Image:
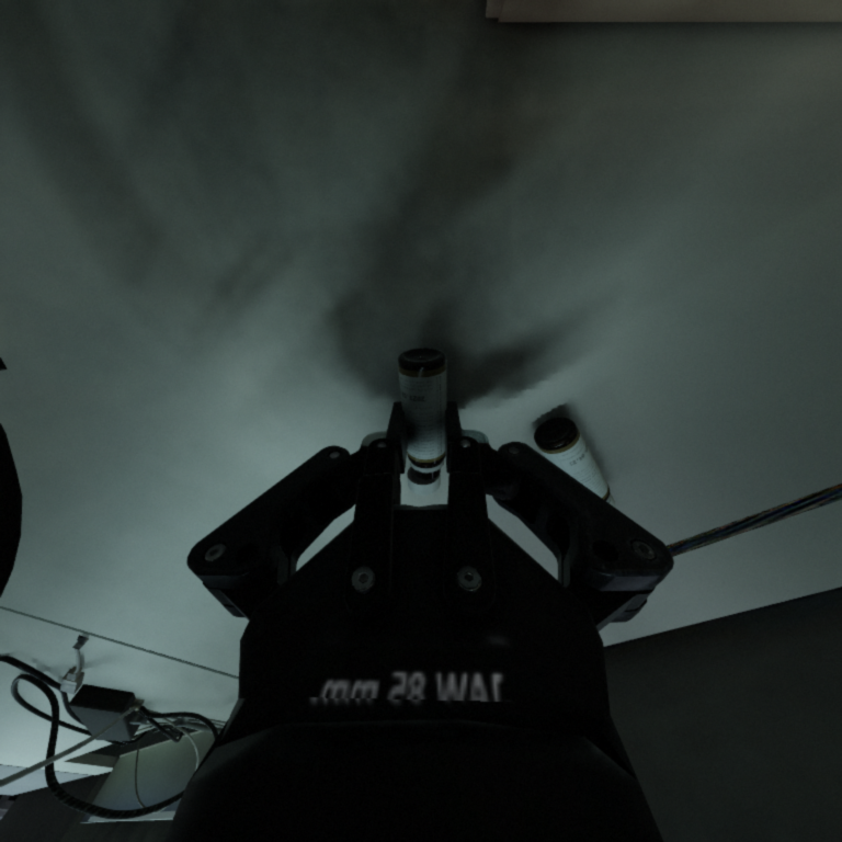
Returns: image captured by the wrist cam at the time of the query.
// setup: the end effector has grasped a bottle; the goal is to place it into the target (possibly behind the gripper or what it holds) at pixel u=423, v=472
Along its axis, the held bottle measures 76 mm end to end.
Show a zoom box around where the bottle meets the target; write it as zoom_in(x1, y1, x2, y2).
zoom_in(340, 400, 460, 520)
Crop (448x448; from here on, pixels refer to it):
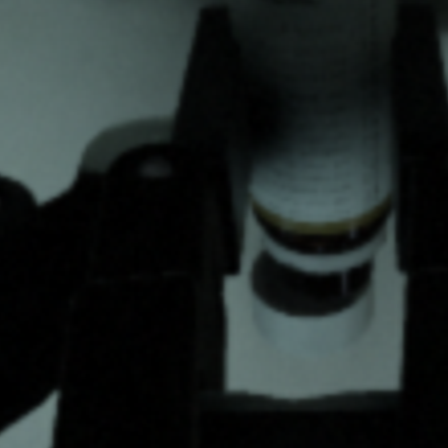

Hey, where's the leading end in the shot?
(325, 264)

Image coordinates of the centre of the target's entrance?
(311, 272)

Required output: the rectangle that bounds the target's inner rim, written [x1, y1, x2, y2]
[259, 238, 361, 309]

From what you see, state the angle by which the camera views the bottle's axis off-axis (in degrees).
46.2 deg

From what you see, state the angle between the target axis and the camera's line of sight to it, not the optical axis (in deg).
47.0 deg

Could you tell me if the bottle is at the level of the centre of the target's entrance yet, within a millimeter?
No

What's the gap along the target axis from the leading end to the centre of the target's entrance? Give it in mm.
3.4 mm

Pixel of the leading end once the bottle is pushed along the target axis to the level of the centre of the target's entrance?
(326, 279)

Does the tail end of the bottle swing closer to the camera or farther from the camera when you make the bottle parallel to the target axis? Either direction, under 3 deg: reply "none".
none

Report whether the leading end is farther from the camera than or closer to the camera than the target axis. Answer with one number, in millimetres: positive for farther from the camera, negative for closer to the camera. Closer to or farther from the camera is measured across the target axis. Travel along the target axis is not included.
-1.9

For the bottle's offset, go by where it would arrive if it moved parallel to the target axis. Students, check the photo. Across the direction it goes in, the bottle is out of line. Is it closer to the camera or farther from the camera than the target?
Closer

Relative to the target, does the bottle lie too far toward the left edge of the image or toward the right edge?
It lies too far toward the right edge.

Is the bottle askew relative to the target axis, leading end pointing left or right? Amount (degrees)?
Right, 0.2 deg
